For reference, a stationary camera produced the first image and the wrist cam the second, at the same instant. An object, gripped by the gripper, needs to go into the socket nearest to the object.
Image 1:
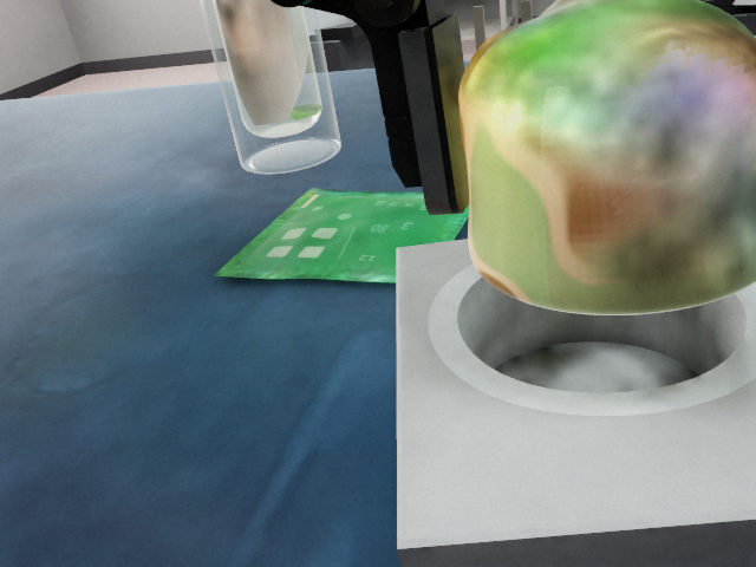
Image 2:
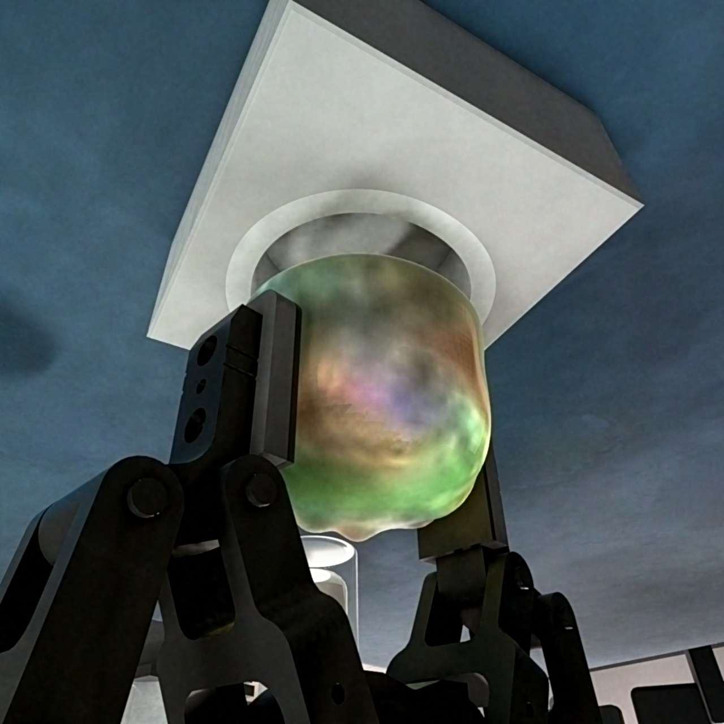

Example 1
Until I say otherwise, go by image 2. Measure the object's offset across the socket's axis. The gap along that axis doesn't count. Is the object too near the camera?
Yes
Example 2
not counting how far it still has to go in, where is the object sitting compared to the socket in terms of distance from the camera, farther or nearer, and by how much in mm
nearer, 6 mm
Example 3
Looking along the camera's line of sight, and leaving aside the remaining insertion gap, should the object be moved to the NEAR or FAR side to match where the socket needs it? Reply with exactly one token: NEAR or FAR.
FAR
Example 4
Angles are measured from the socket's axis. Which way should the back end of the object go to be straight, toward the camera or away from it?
Toward the camera, by 4°.
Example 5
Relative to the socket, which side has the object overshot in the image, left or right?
Left
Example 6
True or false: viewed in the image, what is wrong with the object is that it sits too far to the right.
False
